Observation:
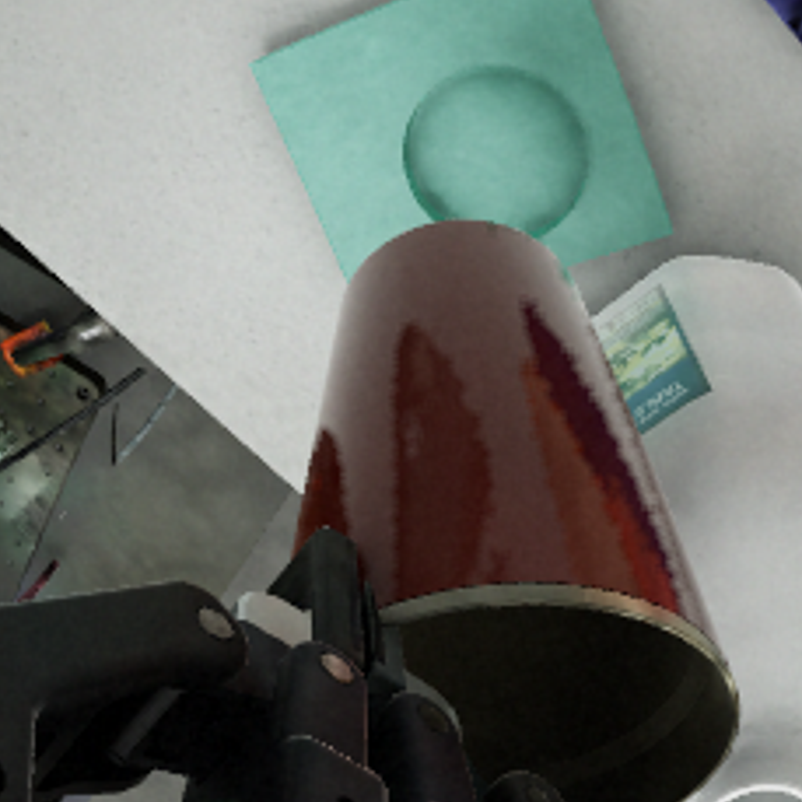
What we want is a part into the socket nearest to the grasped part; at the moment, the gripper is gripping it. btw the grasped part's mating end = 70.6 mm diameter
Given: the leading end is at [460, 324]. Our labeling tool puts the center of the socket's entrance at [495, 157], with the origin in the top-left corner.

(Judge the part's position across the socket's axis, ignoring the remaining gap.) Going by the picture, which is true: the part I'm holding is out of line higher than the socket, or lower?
lower
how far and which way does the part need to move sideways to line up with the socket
3.5 mm left
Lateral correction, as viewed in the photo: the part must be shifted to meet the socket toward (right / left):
Left
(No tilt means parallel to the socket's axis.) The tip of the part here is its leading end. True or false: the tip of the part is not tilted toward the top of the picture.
False
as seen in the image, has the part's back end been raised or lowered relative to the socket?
it's been lowered.
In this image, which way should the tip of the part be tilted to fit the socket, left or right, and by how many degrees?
Right, 11 degrees
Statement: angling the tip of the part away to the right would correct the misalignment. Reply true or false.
true
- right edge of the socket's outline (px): [588, 165]
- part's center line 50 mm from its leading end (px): [472, 437]
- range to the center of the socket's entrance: 41.5 cm
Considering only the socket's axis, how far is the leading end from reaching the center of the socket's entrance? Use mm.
Can't tell exactly when looking along the axis: roughly 122 to 165 mm. A look from the side would help.
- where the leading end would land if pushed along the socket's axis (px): [500, 208]
